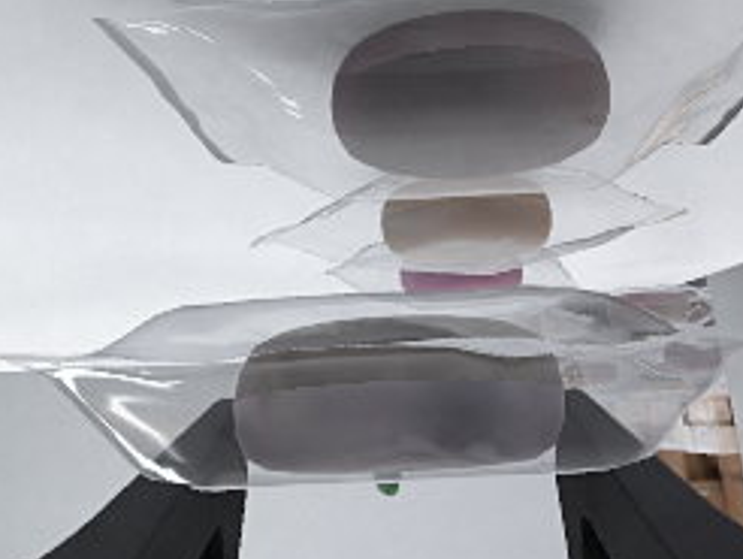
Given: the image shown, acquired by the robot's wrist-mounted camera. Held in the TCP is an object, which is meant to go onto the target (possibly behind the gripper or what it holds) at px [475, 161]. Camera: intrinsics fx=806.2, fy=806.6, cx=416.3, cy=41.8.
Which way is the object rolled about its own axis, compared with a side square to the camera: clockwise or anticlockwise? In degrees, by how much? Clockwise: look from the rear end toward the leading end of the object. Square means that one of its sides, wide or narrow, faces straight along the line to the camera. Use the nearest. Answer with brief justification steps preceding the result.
Across its leading end, its midline runs from (207, 333) to (585, 316)
Square to the camera, that would run from (206, 332) to (584, 317)
So it's rolled about 2° anticlockwise
Final answer: Anticlockwise, 2°

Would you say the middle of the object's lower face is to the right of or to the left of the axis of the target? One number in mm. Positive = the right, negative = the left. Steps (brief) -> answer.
Leading end at (397, 324), target at (475, 161)
Gap along the axis ≈ 22.0 mm
Pushed straight on, it lands at (392, 165)
Its miss has a component of 82.9 px to the left
Scale that way ≈ 6.88 px/mm
Offset = 82.9 / 6.88 = 12.0 mm
Final answer: -12.0

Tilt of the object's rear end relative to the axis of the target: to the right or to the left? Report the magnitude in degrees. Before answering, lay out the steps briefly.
Leading end at (397, 324)
10 mm back along its center line: (399, 406)
If it were straight, that would be at (399, 406)
The difference has a component of 0.0 px to the left
At about 7.79 px/mm, that's 0.0 / 7.79 = 0.0 mm
Its rear end leans asin(0.0 / 10) = 0° that way
Final answer: 0°

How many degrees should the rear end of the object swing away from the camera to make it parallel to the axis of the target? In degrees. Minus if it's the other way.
+4
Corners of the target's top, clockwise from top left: (281, 112), (686, 92), (606, 195), (331, 208)
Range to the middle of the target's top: 11.9 cm
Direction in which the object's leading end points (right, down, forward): [-0.04, -0.87, 0.48]
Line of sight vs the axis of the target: 74°
